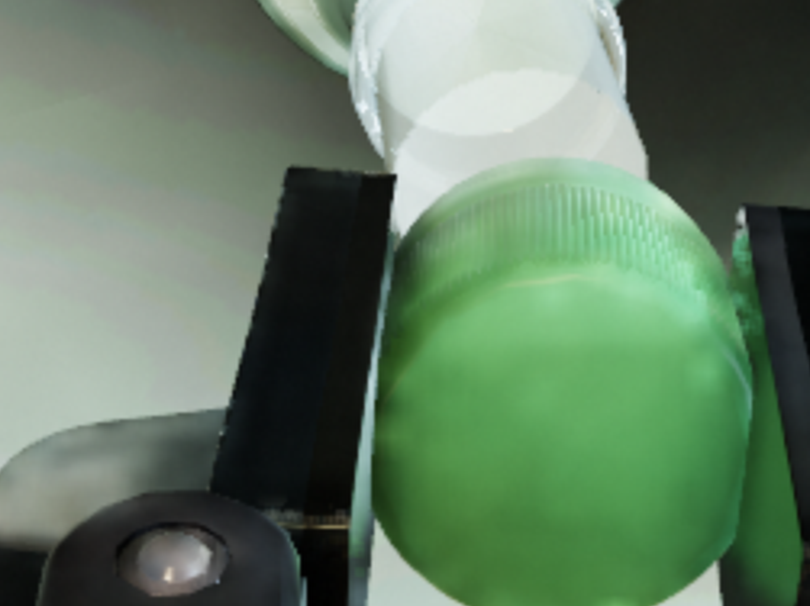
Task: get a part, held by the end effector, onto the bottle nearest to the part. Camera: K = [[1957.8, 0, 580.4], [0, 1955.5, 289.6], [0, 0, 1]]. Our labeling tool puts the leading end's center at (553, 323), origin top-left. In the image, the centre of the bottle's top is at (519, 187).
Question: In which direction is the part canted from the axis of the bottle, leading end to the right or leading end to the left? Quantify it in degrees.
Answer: Right, 4 deg
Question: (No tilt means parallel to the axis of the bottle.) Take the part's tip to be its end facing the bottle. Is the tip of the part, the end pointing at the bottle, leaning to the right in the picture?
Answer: Yes
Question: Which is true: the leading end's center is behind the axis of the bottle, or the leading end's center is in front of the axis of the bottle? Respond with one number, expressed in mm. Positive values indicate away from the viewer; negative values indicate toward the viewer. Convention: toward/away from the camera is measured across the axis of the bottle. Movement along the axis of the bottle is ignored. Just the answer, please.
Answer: -0.1
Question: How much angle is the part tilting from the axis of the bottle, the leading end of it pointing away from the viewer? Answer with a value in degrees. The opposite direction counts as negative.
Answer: 13
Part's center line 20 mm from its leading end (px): (560, 438)
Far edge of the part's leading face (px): (590, 477)
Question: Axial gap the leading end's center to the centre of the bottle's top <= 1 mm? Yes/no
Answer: No
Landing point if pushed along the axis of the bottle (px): (518, 186)
